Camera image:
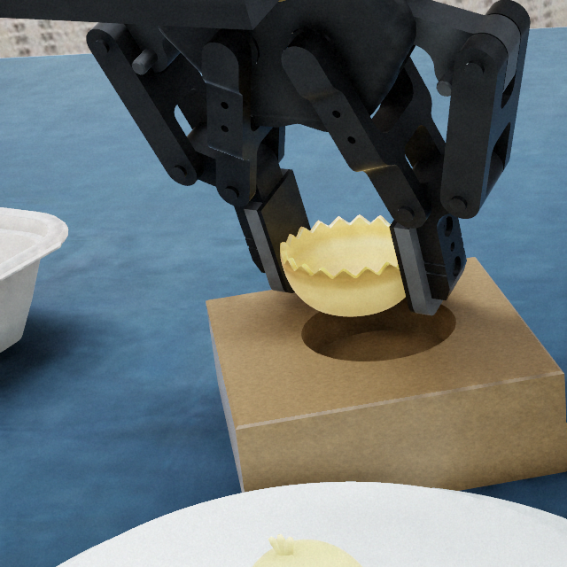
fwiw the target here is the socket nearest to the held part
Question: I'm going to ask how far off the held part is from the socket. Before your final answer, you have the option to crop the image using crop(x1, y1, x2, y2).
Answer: crop(180, 130, 520, 470)
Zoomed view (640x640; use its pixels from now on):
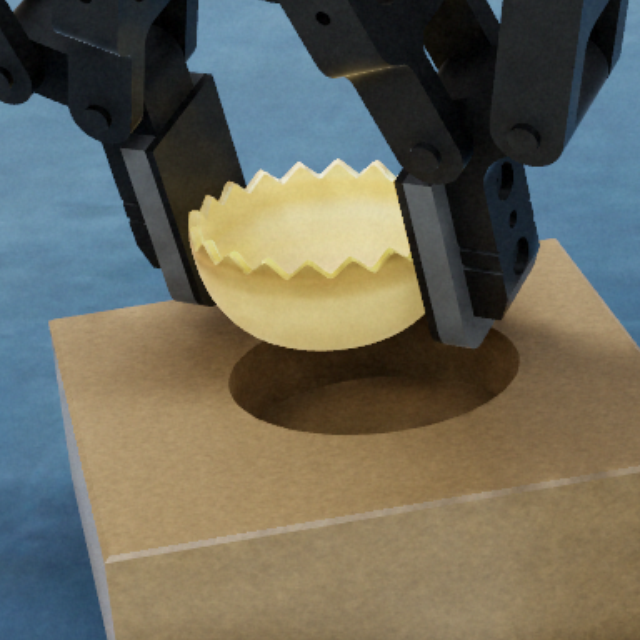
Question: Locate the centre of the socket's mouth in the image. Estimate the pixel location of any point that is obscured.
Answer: (373, 369)
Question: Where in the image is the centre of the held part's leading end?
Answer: (332, 322)
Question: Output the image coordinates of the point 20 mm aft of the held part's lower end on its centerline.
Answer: (324, 216)
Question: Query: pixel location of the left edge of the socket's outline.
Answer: (228, 383)
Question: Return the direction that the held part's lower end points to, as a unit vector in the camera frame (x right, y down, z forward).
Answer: [0.09, 0.91, 0.40]
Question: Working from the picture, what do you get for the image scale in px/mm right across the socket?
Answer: 5.9
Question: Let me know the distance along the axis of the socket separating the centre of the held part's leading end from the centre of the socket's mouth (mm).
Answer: 3 mm
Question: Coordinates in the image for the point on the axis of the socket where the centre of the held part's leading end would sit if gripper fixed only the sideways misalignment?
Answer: (371, 354)
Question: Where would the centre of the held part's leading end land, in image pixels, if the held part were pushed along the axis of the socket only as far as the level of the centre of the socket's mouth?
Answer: (333, 337)
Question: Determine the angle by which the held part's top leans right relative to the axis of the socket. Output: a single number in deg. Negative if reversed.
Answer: 1.5
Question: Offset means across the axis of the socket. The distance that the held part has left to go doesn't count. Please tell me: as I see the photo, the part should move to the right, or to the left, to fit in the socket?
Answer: To the right
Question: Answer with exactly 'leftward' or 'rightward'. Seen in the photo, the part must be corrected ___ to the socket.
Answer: rightward
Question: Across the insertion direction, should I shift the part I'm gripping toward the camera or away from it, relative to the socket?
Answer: I should shift it toward the camera.
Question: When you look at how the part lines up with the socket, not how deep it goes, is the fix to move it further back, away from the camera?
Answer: No
